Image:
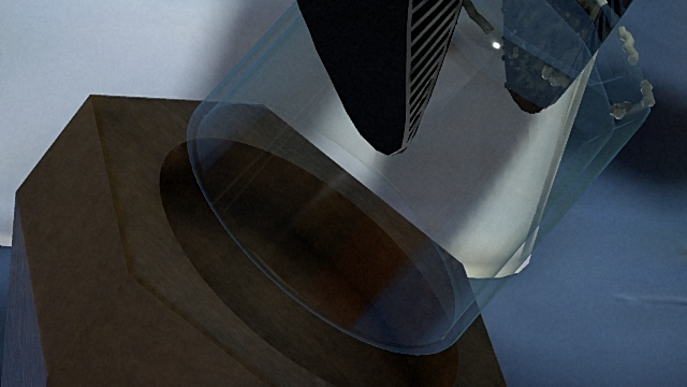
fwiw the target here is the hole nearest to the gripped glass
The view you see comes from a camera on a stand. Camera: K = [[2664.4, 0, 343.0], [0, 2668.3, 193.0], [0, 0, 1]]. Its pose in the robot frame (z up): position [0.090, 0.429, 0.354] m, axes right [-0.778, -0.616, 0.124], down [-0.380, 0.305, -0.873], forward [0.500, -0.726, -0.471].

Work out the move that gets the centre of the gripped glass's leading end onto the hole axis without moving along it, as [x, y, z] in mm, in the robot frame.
[-4.4, 2.6, -1.2]
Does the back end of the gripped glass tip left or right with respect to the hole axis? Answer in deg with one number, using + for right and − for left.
2
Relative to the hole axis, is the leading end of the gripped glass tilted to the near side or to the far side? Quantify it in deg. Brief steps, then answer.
If it were straight, the gripped glass would be seen about 65° from end-on
It's seen about 64° from end-on
Its back end leans 65 - 64 = 1° to the near side, so its leading end points to the far side
So: 1 deg to the far side
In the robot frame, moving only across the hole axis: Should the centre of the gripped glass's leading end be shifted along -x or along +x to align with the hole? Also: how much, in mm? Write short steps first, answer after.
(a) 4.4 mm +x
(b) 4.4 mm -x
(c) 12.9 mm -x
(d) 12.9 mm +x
Move right ≈ 3.6 mm, along [-0.84, -0.27, -0.47]
Move to the far side ≈ -3.8 mm, along [0.36, -0.92, -0.12]
x: 3.6 × -0.84 + -3.8 × 0.36 = -4.4 mm
So: b
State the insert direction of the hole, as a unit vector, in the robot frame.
[0.40, 0.27, -0.88]
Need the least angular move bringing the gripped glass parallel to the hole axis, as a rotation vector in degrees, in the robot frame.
[0, 2, 1]
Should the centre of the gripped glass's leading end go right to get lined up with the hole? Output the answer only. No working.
Yes
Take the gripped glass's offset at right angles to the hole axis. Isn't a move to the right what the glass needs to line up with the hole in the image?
Yes
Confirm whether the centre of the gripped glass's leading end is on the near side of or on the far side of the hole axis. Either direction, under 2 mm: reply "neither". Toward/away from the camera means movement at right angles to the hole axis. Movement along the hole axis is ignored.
Far side
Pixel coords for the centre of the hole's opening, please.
[312, 267]
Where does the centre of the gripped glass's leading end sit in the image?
[327, 223]
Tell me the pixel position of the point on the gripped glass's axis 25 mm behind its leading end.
[399, 142]
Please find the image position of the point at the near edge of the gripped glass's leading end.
[275, 284]
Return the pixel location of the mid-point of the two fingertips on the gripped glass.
[422, 186]
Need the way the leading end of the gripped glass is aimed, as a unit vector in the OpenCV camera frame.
[-0.60, 0.67, 0.43]
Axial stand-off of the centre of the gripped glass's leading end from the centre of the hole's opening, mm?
8.6 mm
